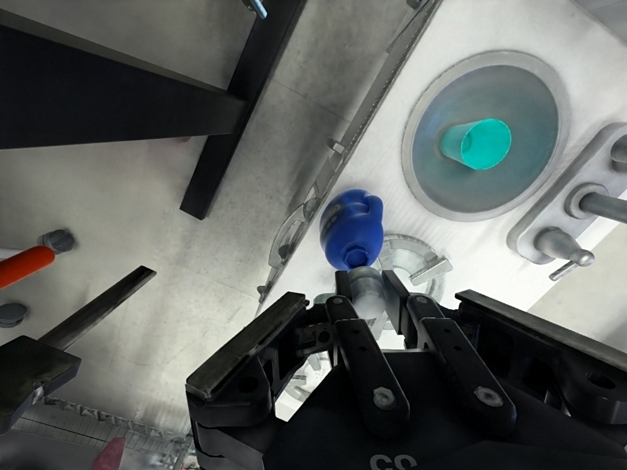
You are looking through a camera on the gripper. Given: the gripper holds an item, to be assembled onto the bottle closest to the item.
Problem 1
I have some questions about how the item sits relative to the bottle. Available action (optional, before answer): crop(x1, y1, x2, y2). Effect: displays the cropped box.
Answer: crop(300, 220, 410, 330)
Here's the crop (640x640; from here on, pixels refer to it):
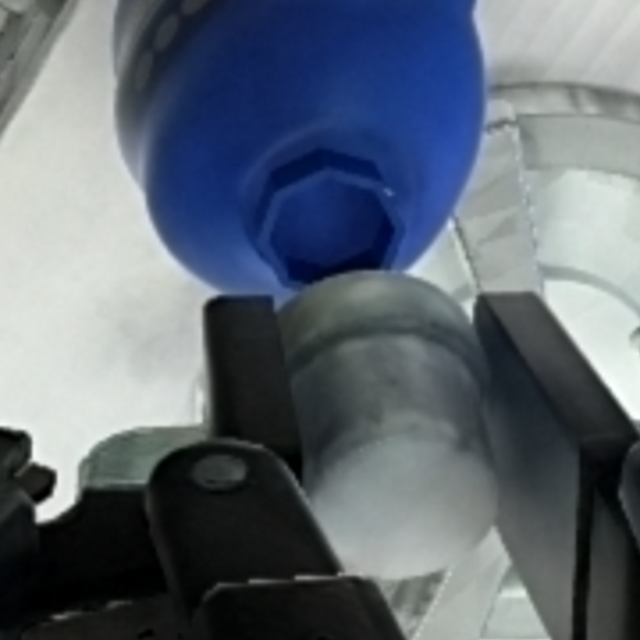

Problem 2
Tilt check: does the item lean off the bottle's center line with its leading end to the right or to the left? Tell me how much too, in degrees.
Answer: 0.0°

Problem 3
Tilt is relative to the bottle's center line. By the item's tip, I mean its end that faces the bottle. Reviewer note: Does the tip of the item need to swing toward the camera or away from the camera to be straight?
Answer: The tip needs to swing 4.9° away from the camera.

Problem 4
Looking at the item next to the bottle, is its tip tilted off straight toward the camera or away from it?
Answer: Its tip is tilted off toward the camera.

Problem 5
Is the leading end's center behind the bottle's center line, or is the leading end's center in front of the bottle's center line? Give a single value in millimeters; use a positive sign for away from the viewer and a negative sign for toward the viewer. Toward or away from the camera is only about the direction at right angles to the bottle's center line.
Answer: -3.8
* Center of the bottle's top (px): (331, 236)
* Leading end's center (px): (365, 361)
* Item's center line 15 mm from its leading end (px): (388, 450)
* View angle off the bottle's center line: 28.0°
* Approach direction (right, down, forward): [0.03, -0.37, 0.93]

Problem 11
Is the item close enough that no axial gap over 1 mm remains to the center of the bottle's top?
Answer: No
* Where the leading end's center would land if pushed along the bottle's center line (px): (324, 211)
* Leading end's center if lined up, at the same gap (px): (372, 389)
